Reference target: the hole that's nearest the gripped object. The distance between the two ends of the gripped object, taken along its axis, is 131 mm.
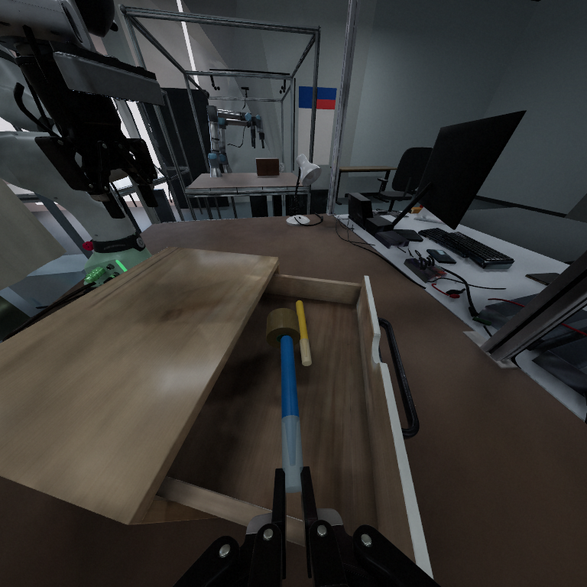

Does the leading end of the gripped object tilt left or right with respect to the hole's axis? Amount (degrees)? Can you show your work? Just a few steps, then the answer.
Leading end at x=286, y=338
50 mm back along its center line: x=288, y=374
If it were straight, that would be at x=288, y=378
The difference has a component of 0.6 px left
At about 0.97 px/mm, that's 0.6 / 0.97 = 0.6 mm
Its tail end leans asin(0.6 / 50) = 1° that way, so its leading end points right
Answer: right, 1 degree

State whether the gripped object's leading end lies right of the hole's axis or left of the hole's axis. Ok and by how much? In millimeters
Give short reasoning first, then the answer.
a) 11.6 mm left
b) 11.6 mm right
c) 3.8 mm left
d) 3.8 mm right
Leading end at x=286, y=338, hole at x=283, y=338
Gap along the axis ≈ 9.2 mm
Pushed straight in, it lands at x=286, y=332
Its miss has a component of 2.9 px right
Scale that way ≈ 0.76 px/mm
Offset = 2.9 / 0.76 = 3.8 mm
Answer: d

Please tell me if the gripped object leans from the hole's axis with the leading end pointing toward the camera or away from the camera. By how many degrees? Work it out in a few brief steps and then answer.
If it were straight, the gripped object would be seen about 53° from end-on
It's seen about 46° from end-on
Its tail end leans 53 - 46 = 7° toward the camera, so its leading end points away from the camera
Answer: away, 7 degrees

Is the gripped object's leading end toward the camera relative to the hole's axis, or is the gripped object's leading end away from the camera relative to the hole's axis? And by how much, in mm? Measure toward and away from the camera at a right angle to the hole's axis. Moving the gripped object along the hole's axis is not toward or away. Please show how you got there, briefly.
Leading end at x=286, y=338, hole at x=283, y=338
Gap along the axis ≈ 9.2 mm
Pushed straight in, it lands at x=286, y=332
Its miss has a component of 5.7 px toward the camera
Scale that way ≈ 0.47 px/mm
Offset = 5.7 / 0.47 = 12.1 mm
Answer: toward, 12.1 mm

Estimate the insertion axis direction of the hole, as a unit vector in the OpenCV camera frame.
[-0.08, -0.63, 0.77]

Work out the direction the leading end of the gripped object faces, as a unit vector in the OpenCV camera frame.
[-0.07, -0.52, 0.85]
